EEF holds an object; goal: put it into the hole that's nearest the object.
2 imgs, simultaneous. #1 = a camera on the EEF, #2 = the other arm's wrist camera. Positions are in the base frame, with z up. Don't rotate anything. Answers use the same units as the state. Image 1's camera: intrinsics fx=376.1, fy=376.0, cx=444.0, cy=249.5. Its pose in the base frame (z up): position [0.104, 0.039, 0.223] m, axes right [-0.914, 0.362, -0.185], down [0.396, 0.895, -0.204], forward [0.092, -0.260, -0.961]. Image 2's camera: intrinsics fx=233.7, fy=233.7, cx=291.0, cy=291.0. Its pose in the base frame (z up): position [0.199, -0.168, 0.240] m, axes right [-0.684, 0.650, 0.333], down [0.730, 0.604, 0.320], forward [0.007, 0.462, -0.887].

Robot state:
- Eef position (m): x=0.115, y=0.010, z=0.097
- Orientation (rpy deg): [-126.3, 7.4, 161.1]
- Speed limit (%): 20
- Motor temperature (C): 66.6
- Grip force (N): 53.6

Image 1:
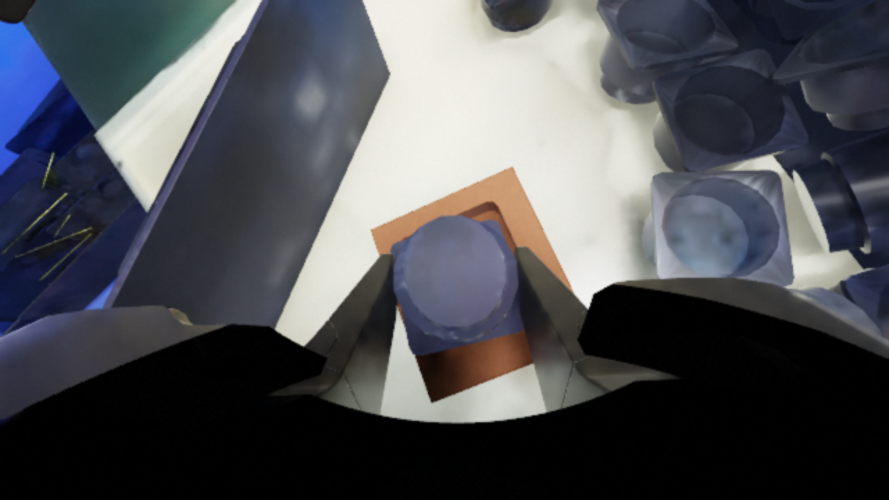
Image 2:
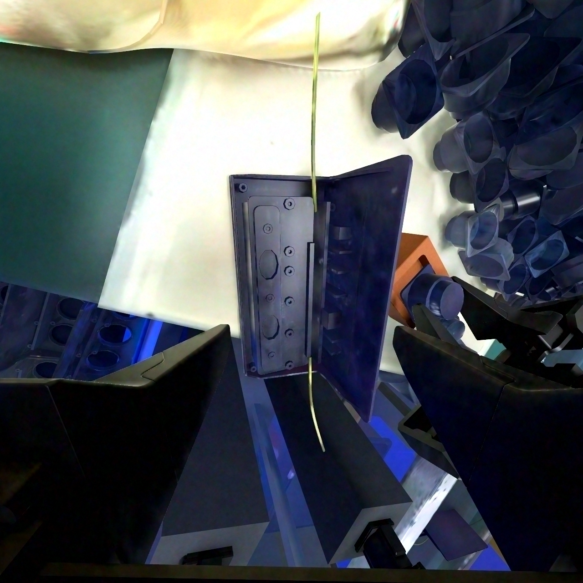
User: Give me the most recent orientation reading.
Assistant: [-126.3, 7.4, 161.1]
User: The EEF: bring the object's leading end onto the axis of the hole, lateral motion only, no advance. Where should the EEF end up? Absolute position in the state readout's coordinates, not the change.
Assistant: x=0.110, y=0.004, z=0.097
